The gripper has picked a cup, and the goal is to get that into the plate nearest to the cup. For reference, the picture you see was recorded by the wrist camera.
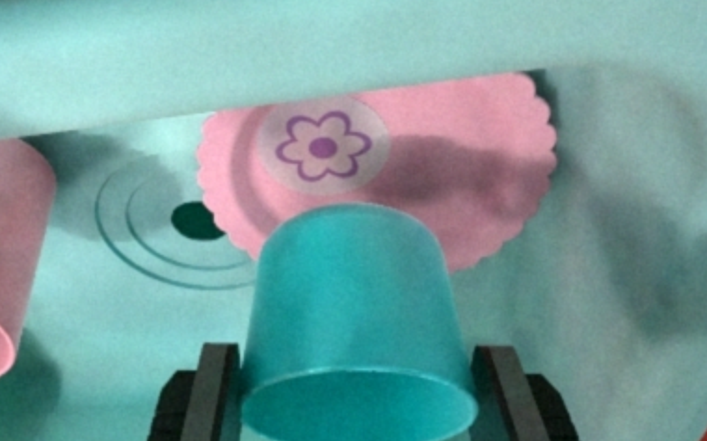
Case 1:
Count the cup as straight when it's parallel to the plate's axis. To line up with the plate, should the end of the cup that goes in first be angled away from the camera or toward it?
away
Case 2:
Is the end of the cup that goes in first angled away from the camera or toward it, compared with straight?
toward
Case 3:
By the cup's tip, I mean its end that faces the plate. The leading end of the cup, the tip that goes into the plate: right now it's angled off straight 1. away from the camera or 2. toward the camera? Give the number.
2
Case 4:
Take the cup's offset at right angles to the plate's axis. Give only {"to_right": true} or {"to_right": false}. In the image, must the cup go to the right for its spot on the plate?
{"to_right": true}
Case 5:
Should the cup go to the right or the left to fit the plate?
It should go to the right.
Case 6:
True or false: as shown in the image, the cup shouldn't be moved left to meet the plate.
True
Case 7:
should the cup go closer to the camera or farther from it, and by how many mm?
closer to the camera, 3.8 mm
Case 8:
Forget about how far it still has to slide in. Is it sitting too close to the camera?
No
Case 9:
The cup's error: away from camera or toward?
Away from the camera.
